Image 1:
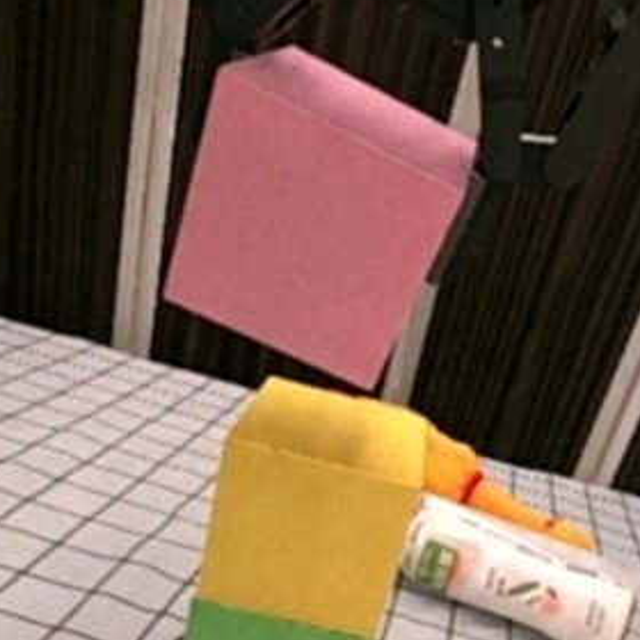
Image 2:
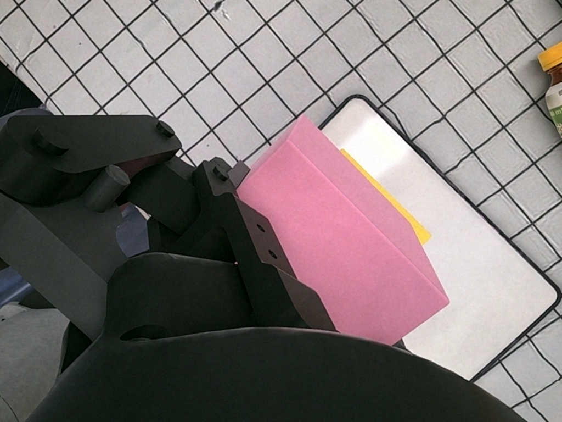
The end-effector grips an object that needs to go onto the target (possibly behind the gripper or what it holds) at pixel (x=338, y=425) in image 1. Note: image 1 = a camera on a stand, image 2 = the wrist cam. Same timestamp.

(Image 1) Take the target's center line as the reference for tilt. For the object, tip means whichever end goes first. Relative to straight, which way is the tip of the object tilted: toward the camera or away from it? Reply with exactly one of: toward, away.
away
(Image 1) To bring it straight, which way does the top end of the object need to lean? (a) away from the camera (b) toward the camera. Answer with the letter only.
a
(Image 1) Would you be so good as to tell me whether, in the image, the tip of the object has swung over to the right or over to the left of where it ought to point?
It has swung 8° over to the left.
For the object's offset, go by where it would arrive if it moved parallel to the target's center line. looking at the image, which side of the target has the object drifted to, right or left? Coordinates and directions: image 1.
left
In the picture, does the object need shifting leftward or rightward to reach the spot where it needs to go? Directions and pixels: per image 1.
It needs shifting rightward.
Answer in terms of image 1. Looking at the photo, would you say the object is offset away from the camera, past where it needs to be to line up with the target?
No
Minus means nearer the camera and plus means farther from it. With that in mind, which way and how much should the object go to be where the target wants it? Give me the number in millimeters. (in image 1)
+4.3 mm
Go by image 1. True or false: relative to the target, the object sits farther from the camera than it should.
False
